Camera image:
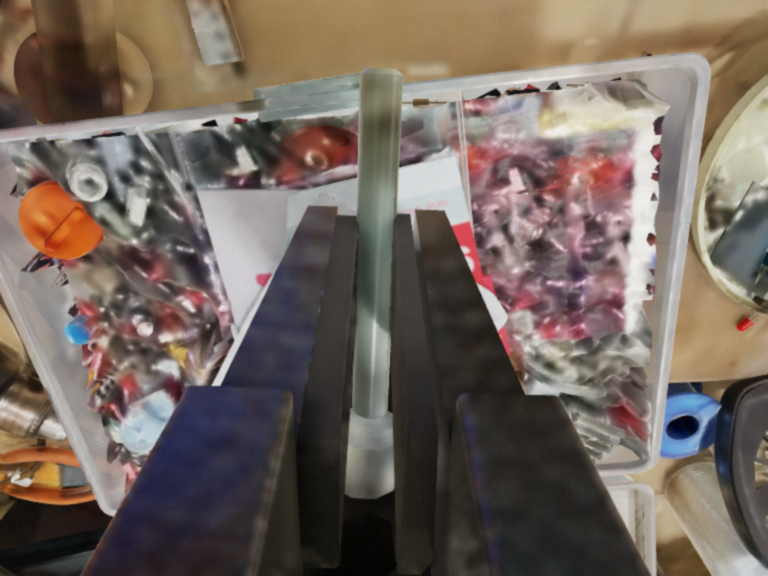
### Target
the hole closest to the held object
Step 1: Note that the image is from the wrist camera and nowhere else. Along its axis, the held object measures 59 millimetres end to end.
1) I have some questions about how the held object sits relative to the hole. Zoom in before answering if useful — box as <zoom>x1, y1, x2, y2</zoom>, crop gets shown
<zoom>70, 116, 530, 576</zoom>
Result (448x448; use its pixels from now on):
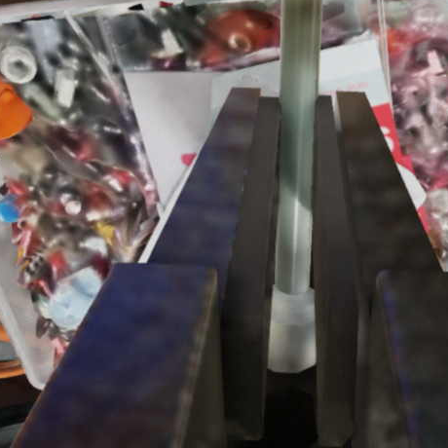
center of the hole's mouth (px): (275, 421)
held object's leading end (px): (286, 357)

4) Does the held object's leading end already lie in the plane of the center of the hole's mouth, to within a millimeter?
no
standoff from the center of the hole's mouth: 6.0 mm
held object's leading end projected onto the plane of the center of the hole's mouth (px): (289, 384)
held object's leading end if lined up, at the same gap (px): (271, 393)

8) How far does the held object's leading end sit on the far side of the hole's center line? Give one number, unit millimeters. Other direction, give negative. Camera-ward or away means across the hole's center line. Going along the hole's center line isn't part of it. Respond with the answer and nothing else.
6.4

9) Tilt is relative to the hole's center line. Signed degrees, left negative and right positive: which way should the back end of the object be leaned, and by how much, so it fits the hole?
-9.3°

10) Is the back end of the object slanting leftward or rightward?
It slants rightward.

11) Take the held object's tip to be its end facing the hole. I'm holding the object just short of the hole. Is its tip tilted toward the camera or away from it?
Toward the camera.

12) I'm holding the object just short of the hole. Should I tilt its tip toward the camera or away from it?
Away from the camera.
